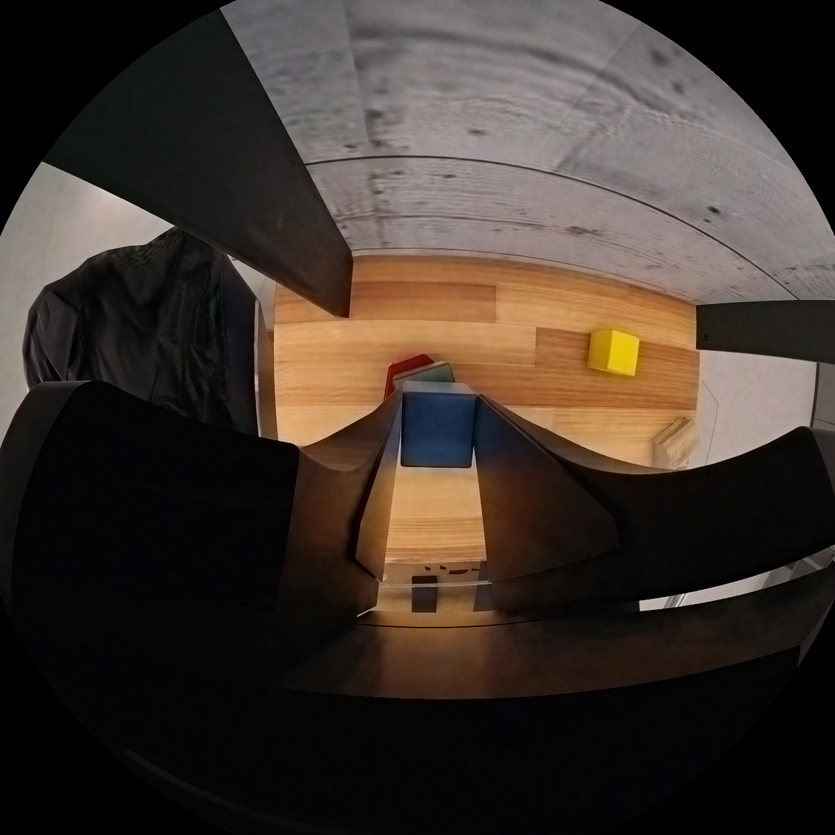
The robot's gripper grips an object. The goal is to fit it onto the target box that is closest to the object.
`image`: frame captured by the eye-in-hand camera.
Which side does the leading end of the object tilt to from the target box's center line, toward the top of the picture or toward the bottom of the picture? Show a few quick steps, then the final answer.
Leading end at (433, 413)
20 mm back along its center line: (437, 426)
If it were straight, that would be at (437, 423)
The difference has a component of 3.2 px toward the bottom of the picture
At about 2.42 px/mm, that's 3.2 / 2.42 = 1.3 mm
Its tail end leans asin(1.3 / 20) = 4° that way, so its leading end points toward the top of the picture
=> up
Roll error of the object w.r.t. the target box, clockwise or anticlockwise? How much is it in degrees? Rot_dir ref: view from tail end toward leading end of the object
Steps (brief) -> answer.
Across its leading end, its midline runs from (402, 412) to (463, 414)
Matched to the target box, that would run from (404, 422) to (462, 405)
So it's rolled about 19° clockwise
=> clockwise, 19°
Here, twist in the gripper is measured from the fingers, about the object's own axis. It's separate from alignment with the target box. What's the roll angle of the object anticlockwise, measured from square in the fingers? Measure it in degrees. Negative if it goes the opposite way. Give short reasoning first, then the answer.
Across its leading end, its midline runs from (402, 412) to (463, 414)
Square in the fingers, that would run from (402, 412) to (463, 415)
So it's rolled about 1° anticlockwise
=> 1
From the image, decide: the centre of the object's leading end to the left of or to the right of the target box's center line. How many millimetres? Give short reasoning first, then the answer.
Leading end at (433, 413), target box at (429, 399)
Gap along the axis ≈ 5.4 mm
Pushed straight on, it lands at (432, 411)
Its miss has a component of 3.5 px to the right
Scale that way ≈ 2.08 px/mm
Offset = 3.5 / 2.08 = 1.7 mm
=> right, 1.7 mm
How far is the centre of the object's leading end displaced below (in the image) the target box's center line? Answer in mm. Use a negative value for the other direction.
6.1
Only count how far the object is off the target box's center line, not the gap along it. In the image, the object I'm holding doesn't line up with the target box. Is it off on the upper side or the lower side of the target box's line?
lower
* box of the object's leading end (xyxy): [401, 380, 466, 445]
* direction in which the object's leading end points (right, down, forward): [-0.02, -0.27, 0.96]
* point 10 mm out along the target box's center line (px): (430, 402)
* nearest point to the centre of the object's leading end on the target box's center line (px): (430, 401)
